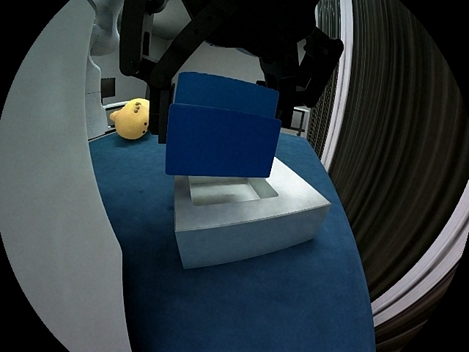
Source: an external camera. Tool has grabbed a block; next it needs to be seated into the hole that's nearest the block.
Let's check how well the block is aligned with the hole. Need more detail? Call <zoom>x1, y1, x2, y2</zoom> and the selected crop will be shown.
<zoom>100, 0, 370, 270</zoom>
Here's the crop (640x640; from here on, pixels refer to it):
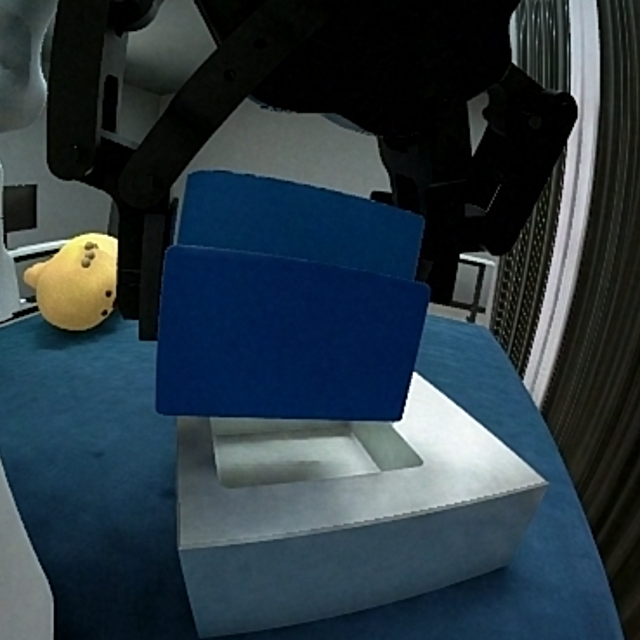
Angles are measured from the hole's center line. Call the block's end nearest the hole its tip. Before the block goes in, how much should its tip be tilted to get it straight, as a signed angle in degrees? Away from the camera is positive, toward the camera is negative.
+6°
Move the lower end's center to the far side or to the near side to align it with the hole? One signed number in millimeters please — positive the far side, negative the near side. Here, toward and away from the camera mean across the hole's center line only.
11.7
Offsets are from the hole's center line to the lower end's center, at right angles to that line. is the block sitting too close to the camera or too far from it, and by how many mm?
too close to the camera, 11.7 mm
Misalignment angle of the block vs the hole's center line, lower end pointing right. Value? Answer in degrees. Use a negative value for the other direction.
-4
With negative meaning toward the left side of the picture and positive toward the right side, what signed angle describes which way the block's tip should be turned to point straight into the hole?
+4°
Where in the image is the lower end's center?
[265, 378]
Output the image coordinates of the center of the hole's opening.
[303, 423]
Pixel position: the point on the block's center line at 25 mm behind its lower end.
[276, 299]
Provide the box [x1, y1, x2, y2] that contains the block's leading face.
[153, 348, 406, 422]
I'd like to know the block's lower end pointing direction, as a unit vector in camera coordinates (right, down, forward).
[-0.16, 0.92, 0.36]
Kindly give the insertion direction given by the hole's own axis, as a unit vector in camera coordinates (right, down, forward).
[-0.09, 0.88, 0.47]
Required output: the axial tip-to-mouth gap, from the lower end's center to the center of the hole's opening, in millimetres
21.7 mm
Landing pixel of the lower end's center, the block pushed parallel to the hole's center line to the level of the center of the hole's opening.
[263, 438]
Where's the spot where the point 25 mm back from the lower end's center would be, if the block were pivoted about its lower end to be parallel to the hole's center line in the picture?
[269, 300]
